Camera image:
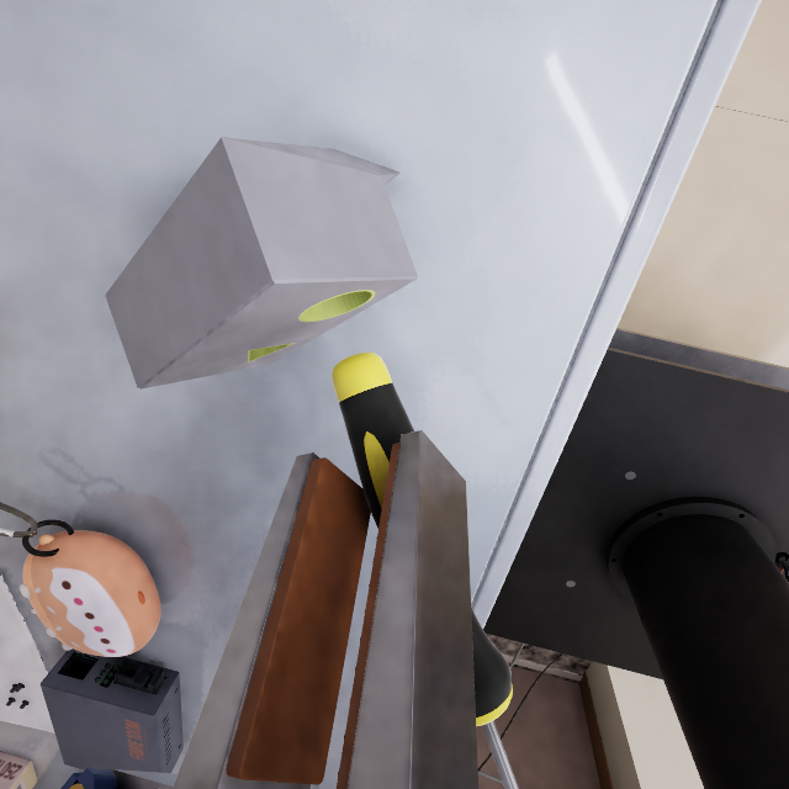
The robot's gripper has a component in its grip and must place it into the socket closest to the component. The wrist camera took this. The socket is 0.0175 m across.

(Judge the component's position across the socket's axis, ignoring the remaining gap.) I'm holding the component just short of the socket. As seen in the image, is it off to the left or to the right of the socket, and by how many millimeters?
To the left, 0.6 mm
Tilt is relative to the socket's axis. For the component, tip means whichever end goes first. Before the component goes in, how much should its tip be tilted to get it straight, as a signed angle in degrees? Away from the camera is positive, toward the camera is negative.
-3°
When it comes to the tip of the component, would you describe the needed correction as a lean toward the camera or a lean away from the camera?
Toward
